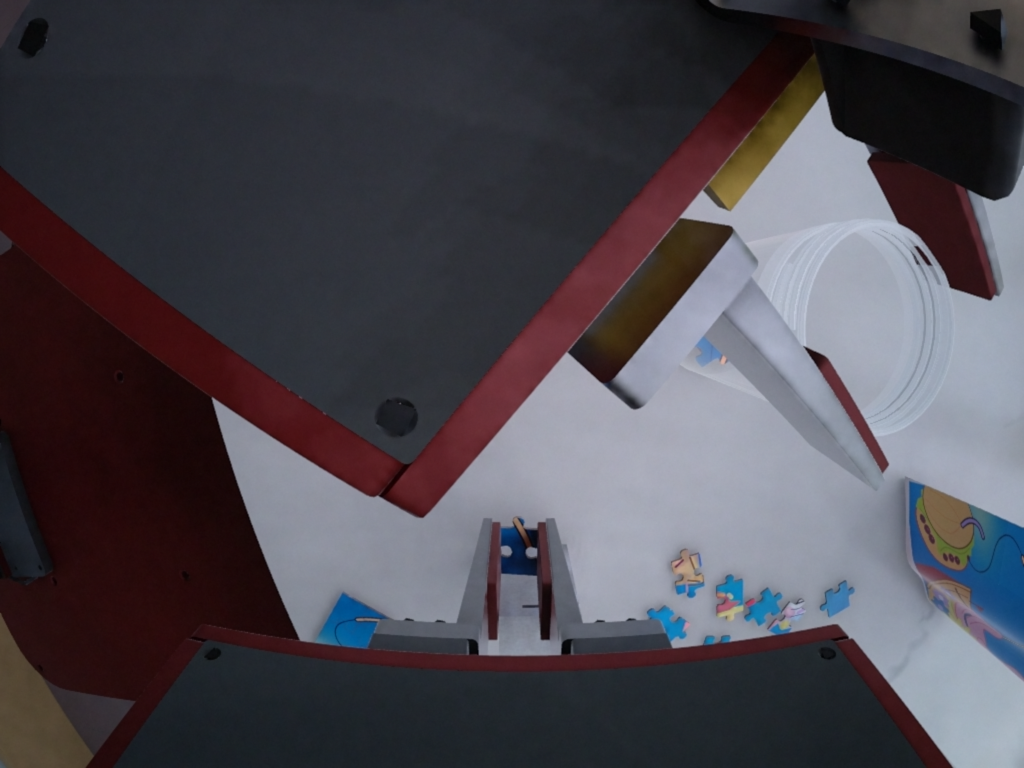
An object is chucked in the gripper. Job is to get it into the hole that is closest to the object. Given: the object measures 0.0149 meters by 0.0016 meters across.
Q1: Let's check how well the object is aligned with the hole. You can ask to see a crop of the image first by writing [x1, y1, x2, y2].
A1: [450, 500, 590, 640]
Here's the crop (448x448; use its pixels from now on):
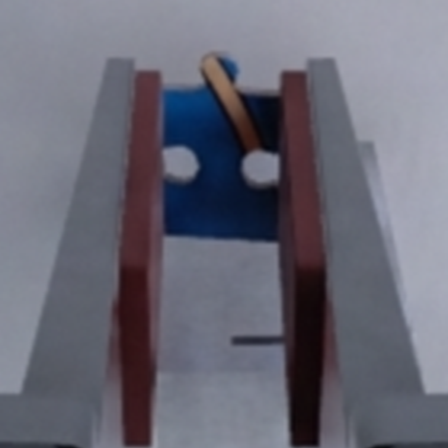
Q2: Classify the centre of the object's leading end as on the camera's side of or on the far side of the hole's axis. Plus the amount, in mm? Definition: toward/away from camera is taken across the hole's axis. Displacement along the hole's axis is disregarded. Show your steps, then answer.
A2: Leading end at (220, 237), hole at (297, 339)
Gap along the axis ≈ 9.8 mm
Pushed straight in, it lands at (221, 305)
Its miss has a component of 34.8 px away from the camera
Scale that way ≈ 4.36 px/mm
Offset = 34.8 / 4.36 = 8.0 mm
Answer: 8.0 mm to the far side
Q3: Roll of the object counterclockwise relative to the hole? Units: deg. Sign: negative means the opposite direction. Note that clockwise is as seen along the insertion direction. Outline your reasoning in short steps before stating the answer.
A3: Across its leading end, its midline runs from (158, 232) to (282, 240)
Matched to the hole, that would run from (157, 237) to (282, 236)
So it's rolled about 8° clockwise
Answer: -8
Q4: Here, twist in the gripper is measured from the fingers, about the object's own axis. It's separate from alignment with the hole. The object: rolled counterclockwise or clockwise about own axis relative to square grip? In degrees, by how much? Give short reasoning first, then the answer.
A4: Across its leading end, its midline runs from (158, 232) to (282, 240)
Square in the fingers, that would run from (158, 237) to (282, 236)
So it's rolled about 7° clockwise
Answer: 7° clockwise
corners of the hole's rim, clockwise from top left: (231, 335), (363, 332), (364, 342), (231, 345)
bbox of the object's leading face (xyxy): [157, 229, 283, 244]
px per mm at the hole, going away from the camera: 4.5
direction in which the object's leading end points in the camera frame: [0.01, 0.98, 0.20]
